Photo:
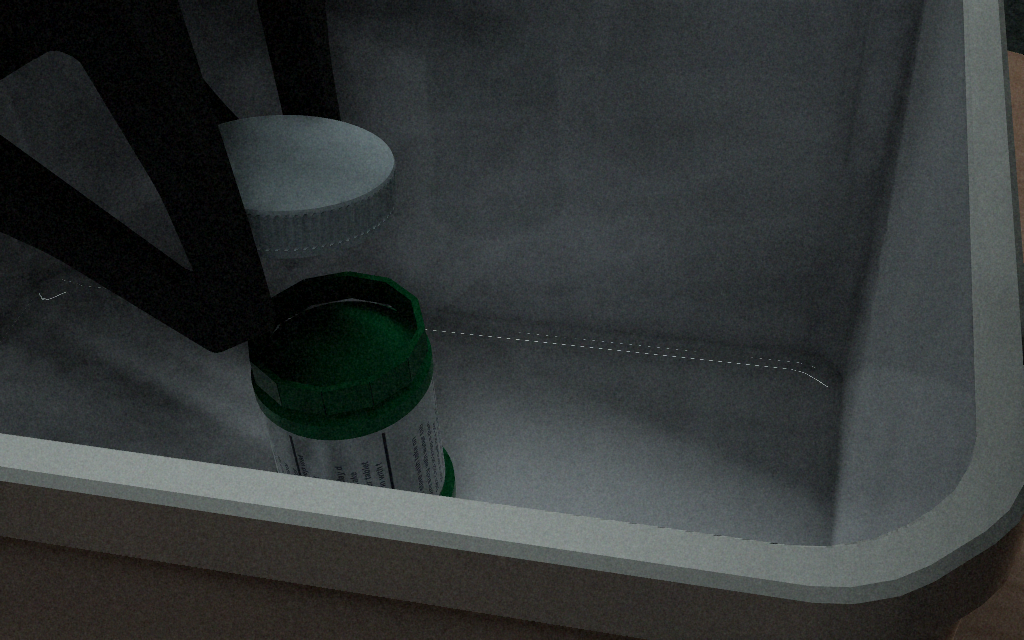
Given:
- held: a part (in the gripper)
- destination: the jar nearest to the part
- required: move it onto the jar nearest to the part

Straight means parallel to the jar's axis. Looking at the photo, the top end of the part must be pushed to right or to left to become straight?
left
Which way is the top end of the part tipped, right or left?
It's tipped right.
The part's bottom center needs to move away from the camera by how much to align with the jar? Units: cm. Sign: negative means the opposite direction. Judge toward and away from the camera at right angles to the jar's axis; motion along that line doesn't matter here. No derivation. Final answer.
-0.6
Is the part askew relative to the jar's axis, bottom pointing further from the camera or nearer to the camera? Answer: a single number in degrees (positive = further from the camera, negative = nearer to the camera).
-8
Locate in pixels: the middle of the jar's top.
(335,328)
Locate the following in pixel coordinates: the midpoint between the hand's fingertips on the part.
(291,283)
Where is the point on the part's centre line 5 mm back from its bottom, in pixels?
(284,179)
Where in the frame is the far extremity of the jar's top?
(323,273)
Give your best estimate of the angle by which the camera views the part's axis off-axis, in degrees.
63 deg
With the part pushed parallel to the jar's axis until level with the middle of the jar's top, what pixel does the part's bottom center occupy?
(309,313)
